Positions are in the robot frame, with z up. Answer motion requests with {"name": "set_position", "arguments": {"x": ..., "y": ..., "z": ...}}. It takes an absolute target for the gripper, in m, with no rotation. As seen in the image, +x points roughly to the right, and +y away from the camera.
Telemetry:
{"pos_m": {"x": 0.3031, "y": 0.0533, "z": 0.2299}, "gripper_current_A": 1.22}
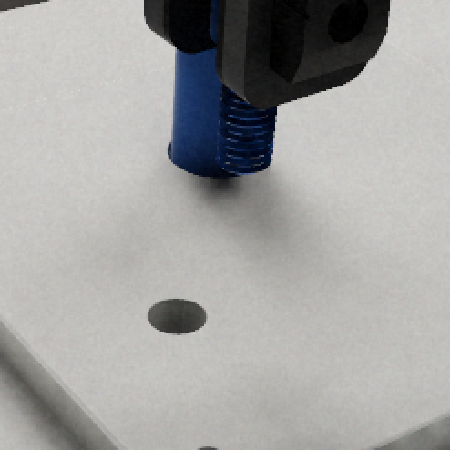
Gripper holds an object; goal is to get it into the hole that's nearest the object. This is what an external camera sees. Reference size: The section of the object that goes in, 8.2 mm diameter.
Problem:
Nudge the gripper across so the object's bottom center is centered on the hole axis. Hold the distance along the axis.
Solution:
{"name": "set_position", "arguments": {"x": 0.2945, "y": 0.0522, "z": 0.2299}}
